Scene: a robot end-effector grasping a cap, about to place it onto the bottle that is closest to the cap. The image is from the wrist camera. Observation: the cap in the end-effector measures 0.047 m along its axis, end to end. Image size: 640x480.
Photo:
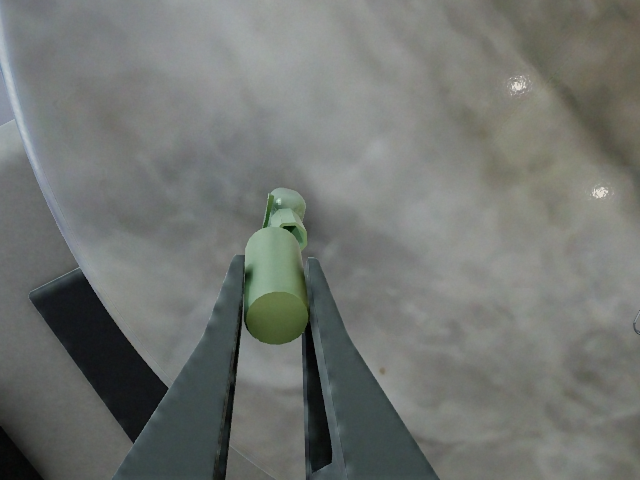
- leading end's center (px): [272, 251]
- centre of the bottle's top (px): [290, 239]
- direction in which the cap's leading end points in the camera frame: [-0.13, -0.37, 0.92]
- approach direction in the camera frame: [-0.13, -0.21, 0.97]
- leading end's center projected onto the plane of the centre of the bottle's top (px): [271, 236]
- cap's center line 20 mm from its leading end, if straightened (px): [274, 266]
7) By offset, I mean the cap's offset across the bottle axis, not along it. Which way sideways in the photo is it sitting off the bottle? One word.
left
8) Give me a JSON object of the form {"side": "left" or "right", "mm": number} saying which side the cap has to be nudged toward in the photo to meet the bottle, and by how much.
{"side": "right", "mm": 8.1}
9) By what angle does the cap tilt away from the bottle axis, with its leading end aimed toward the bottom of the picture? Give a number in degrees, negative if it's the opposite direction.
-9.3
